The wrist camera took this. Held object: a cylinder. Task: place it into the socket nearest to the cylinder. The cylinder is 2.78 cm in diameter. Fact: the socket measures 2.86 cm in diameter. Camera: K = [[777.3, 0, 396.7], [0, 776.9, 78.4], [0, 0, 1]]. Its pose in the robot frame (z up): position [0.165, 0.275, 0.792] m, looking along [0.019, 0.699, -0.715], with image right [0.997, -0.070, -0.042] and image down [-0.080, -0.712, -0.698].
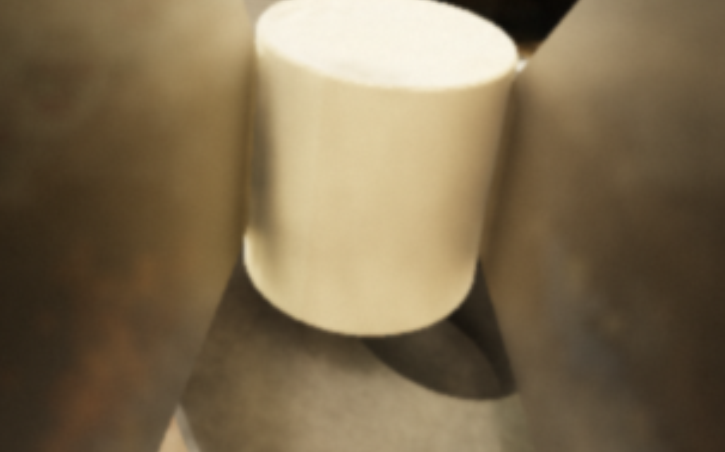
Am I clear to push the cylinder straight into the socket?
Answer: Not yet. Swing the cylinder's tail end 13 degrees right, pivoting on its leading end. Shift the cylinder 12 mm right and 5 mm to the far side. Then push it straight in.
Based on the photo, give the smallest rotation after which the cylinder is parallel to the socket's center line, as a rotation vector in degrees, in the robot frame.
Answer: [4, 11, -5]
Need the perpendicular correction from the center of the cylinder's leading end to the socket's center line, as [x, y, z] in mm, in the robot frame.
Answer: [11.9, -0.9, -5.0]
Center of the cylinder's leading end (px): (360, 256)
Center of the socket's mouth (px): (442, 305)
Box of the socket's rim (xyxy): [336, 229, 545, 400]
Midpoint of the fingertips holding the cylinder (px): (363, 145)
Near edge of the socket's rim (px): (413, 383)
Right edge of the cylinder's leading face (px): (470, 288)
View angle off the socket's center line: 51 degrees
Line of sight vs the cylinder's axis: 53 degrees
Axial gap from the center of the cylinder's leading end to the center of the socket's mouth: 5 mm
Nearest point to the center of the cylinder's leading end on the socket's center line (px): (457, 276)
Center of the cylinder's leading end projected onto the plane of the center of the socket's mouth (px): (347, 287)
